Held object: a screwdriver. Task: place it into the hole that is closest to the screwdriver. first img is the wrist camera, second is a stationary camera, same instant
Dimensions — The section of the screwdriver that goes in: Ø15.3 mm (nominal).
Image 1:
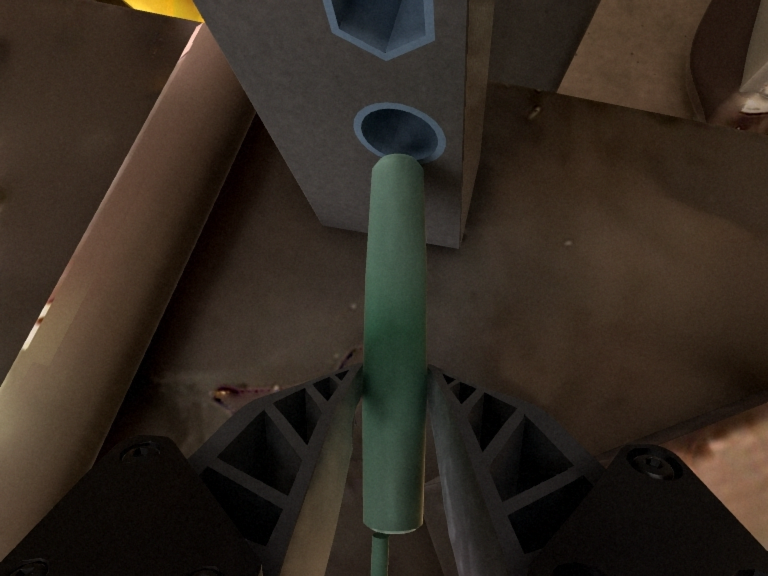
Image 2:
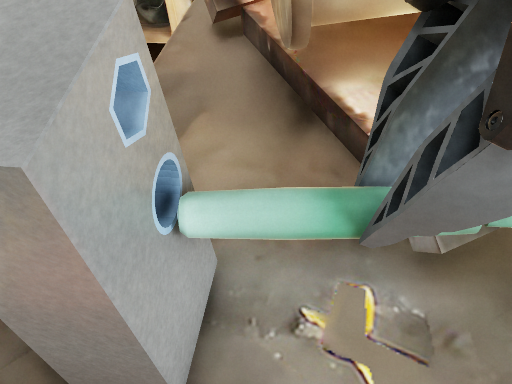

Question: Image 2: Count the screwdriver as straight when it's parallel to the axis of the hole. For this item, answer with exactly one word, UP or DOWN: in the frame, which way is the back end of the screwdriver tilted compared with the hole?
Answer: UP

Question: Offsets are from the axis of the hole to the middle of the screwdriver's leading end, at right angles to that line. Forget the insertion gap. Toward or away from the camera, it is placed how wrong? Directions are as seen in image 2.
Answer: Too far away from the camera

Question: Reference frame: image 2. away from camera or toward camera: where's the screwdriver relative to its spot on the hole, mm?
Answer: away from camera, 6.4 mm

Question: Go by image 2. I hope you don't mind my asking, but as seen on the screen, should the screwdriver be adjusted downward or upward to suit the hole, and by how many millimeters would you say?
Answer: Upward, 6.1 mm

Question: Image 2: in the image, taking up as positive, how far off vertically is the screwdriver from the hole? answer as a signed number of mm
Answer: -6.1 mm

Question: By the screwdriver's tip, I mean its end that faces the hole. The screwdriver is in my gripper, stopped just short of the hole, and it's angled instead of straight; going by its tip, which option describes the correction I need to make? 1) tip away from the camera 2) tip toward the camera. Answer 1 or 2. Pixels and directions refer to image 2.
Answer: 1

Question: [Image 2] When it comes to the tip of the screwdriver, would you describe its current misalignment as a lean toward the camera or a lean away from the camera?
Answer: Toward

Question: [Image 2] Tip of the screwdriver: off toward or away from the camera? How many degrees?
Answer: Toward, 14°
